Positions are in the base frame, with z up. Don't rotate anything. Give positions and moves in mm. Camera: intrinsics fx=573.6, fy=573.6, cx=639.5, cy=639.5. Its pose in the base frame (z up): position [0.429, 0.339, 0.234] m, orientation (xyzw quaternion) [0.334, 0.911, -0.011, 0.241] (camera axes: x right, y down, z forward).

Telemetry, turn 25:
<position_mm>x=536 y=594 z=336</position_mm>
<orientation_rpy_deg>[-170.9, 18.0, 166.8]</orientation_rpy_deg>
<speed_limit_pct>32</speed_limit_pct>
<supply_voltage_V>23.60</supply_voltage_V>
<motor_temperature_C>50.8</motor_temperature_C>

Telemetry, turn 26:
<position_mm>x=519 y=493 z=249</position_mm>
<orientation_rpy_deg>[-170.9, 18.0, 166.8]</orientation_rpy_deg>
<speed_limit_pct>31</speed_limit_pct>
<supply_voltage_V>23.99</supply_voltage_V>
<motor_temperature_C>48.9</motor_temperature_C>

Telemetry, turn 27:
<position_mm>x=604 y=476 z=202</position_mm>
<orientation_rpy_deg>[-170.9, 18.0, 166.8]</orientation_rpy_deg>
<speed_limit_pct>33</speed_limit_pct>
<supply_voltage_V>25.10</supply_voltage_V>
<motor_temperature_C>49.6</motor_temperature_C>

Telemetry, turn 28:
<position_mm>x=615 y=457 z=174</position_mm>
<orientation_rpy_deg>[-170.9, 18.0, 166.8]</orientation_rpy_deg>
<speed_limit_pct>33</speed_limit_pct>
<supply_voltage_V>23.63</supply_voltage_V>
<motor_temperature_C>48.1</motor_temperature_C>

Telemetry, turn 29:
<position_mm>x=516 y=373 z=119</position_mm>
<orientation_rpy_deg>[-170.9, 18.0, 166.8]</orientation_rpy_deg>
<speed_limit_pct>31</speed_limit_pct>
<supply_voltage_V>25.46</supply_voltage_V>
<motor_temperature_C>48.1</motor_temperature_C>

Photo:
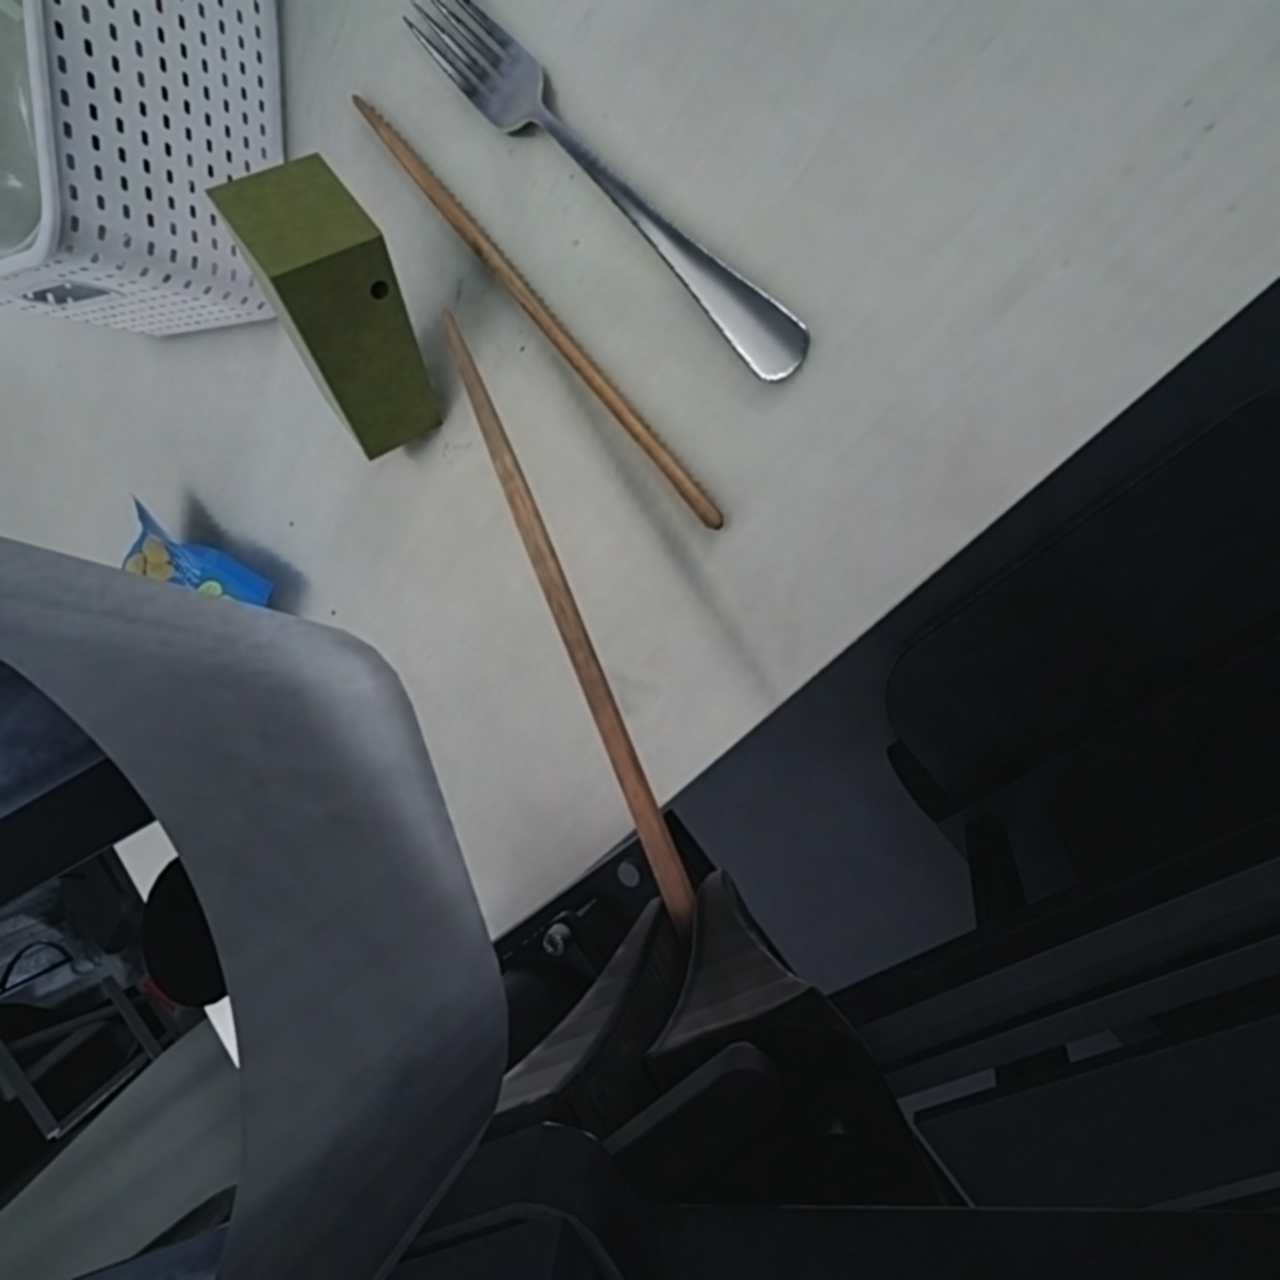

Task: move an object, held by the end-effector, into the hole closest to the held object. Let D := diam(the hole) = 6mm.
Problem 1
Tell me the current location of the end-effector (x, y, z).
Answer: x=516 y=373 z=119
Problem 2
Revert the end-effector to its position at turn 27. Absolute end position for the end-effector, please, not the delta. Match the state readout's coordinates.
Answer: x=604 y=476 z=202
